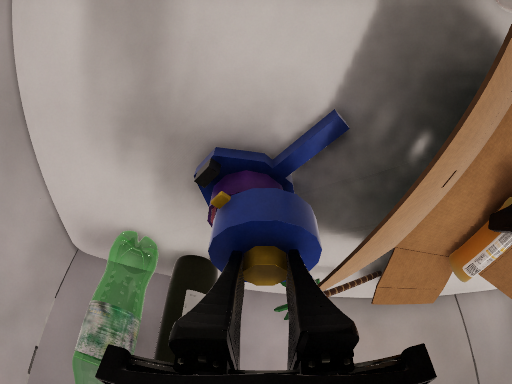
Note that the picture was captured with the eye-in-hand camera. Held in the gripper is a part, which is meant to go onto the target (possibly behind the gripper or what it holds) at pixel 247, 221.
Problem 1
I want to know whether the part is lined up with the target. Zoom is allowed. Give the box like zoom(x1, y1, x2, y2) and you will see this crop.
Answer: zoom(200, 130, 390, 320)
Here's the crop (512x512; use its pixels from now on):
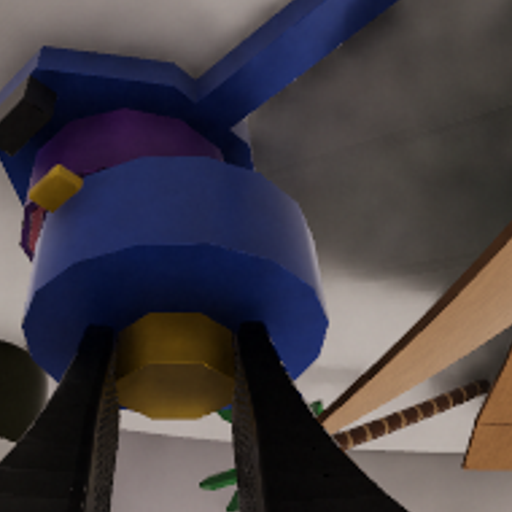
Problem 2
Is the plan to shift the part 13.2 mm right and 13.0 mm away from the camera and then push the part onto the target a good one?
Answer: Not yet. That move goes the wrong way. Shift the part 13.2 mm left and 13.0 mm away from the camera. Then push it straight on.
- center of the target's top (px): (126, 246)
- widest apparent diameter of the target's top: 215 px
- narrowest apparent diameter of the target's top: 141 px
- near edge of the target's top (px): (126, 165)
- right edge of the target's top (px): (235, 249)
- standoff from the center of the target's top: 15.3 mm
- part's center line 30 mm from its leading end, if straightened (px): (174, 359)
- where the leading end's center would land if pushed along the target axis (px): (175, 217)
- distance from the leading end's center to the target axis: 18.6 mm
